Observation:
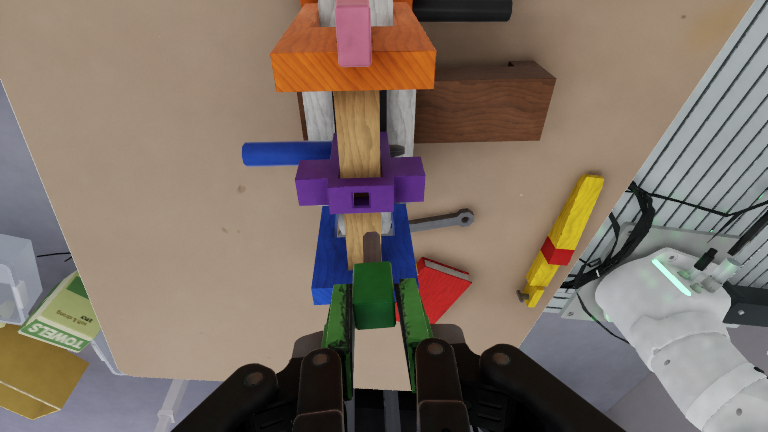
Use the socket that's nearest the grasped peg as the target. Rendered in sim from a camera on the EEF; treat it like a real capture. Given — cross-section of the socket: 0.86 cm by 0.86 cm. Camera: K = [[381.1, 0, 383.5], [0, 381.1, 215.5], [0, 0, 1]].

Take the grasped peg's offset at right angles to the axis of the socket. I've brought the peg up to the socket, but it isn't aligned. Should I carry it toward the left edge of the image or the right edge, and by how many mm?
The left edge, 5.1 mm
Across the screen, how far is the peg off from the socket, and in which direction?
5.1 mm to the right
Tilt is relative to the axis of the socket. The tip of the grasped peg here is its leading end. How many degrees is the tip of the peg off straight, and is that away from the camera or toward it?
4°, away from the camera
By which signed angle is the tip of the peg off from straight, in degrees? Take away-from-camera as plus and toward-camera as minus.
+4°
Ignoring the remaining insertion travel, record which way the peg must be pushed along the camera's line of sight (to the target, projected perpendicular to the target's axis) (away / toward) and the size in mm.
Toward, 2.3 mm
